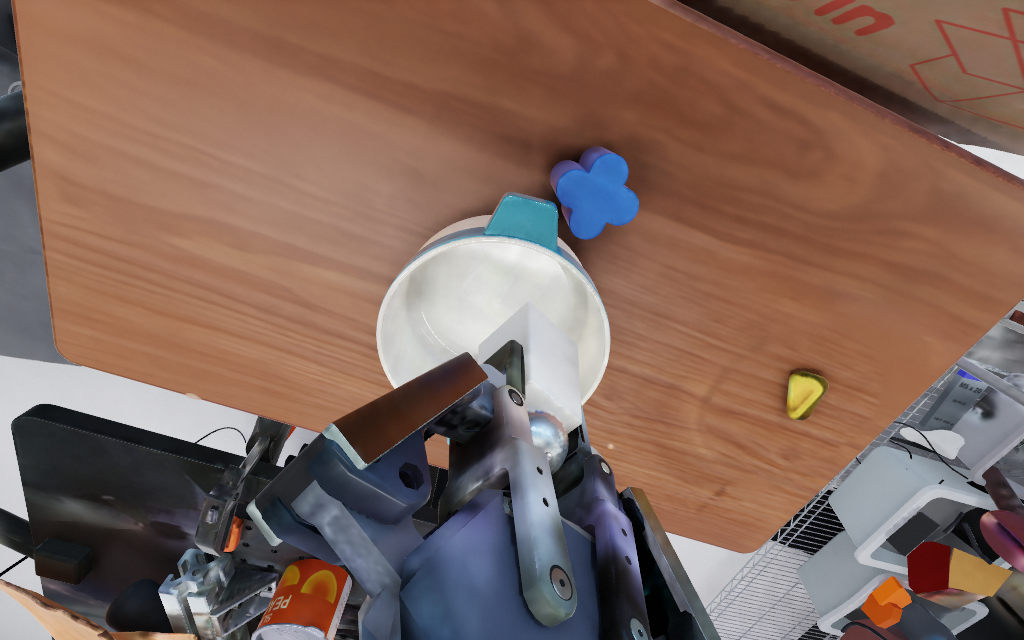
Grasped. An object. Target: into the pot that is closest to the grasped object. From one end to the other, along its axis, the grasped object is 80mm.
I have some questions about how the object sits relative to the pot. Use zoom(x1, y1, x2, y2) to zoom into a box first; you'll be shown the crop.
zoom(230, 30, 720, 520)
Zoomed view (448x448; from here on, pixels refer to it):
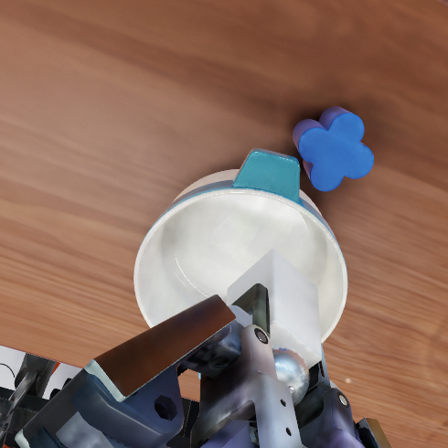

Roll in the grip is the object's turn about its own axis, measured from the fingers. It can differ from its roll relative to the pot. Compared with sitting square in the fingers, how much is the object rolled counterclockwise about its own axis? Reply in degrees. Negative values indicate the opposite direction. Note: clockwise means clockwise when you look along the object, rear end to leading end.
-1

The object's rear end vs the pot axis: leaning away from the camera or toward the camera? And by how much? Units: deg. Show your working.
Leading end at (272, 288)
50 mm back along its center line: (274, 348)
If it were straight, that would be at (274, 348)
The difference has a component of 0.5 px toward the camera
At about 1.82 px/mm, that's 0.5 / 1.82 = 0.3 mm
Its rear end leans asin(0.3 / 50) = 0° that way
=> 0 degrees

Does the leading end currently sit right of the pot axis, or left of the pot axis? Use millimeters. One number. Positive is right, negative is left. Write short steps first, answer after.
Leading end at (272, 288), pot at (241, 293)
Gap along the axis ≈ 12.1 mm
Pushed straight in, it lands at (272, 277)
Its miss has a component of 30.5 px right
Scale that way ≈ 1.73 px/mm
Offset = 30.5 / 1.73 = 17.6 mm
=> 17.6

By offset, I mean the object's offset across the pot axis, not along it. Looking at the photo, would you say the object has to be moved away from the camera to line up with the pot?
Yes

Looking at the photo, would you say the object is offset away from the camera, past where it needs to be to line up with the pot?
No

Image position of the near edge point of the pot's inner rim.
(241, 194)

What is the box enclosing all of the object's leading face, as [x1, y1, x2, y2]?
[226, 246, 318, 326]

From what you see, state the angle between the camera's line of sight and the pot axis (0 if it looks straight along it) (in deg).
32 degrees

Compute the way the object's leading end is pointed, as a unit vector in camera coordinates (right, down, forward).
[0.01, -0.46, 0.89]

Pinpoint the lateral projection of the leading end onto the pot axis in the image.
(240, 304)

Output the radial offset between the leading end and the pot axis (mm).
21.0 mm
